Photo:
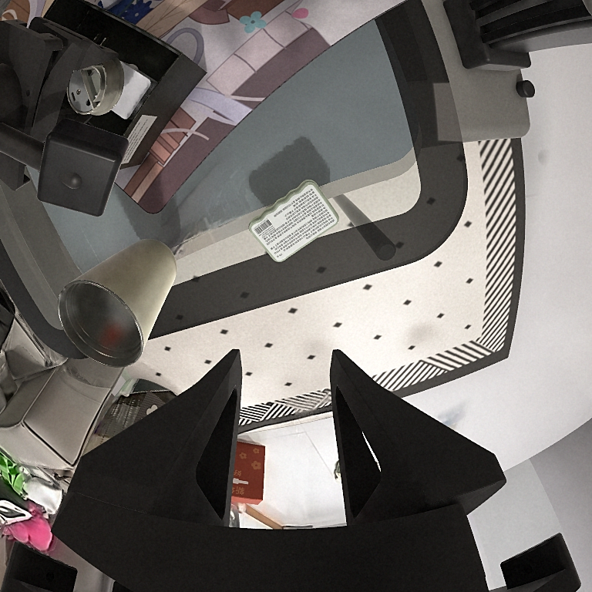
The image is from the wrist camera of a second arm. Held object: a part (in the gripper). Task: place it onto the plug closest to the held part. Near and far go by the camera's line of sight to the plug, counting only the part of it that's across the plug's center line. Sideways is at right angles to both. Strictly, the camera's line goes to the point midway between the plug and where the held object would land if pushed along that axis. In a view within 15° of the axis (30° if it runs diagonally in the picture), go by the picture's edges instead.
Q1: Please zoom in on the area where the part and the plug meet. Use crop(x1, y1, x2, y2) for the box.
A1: crop(50, 30, 200, 180)
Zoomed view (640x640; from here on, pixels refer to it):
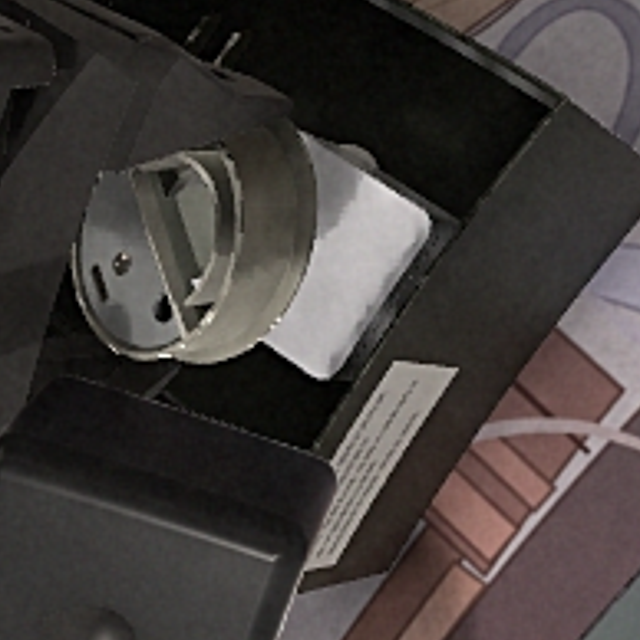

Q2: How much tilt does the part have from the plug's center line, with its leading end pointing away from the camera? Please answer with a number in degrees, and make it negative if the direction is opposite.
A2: -5

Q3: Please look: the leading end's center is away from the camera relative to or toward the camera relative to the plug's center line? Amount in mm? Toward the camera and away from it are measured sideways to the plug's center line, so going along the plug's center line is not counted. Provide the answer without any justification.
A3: away, 2 mm

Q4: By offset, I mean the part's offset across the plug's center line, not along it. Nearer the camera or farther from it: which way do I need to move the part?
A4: Nearer the camera.

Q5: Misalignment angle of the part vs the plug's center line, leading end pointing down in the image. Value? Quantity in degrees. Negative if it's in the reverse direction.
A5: -12

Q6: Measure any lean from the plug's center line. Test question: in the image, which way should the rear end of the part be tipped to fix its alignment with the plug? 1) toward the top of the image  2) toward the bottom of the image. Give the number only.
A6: 1
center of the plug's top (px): (302,250)
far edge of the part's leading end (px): (127,211)
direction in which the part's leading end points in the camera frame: [0.14, -0.63, 0.77]
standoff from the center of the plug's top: 33 mm
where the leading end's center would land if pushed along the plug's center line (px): (296,246)
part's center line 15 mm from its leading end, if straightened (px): (173,221)
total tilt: 13°
